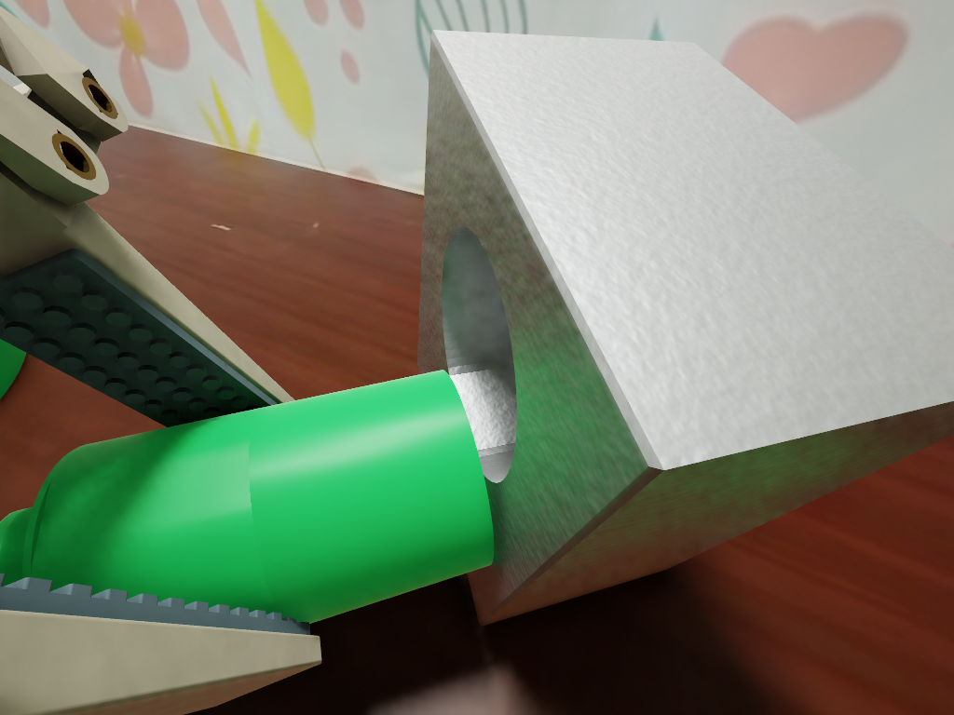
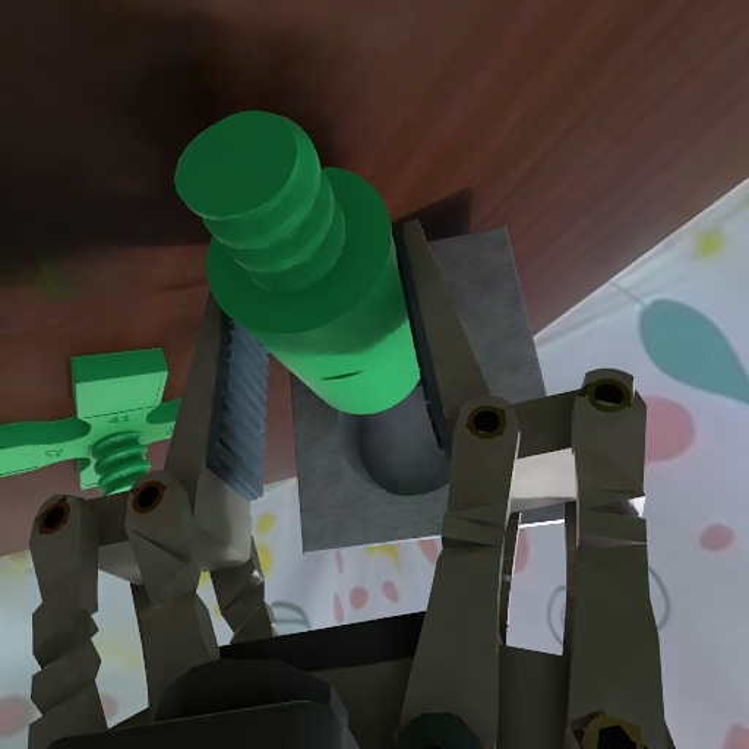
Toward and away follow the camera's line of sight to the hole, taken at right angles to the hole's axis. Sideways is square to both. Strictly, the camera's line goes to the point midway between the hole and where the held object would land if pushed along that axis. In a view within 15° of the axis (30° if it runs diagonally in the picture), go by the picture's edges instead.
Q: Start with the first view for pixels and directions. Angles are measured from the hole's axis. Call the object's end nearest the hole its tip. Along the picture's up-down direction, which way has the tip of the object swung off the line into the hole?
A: Upward

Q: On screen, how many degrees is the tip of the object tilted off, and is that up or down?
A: 3°, up

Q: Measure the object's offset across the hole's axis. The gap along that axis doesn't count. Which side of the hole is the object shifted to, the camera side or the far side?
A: The far side, 17.3 mm.

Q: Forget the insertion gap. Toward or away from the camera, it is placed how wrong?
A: Too far away from the camera

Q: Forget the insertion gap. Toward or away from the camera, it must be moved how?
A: Toward the camera

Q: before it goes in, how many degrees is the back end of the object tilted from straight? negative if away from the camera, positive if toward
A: -2°

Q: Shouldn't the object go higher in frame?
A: Yes
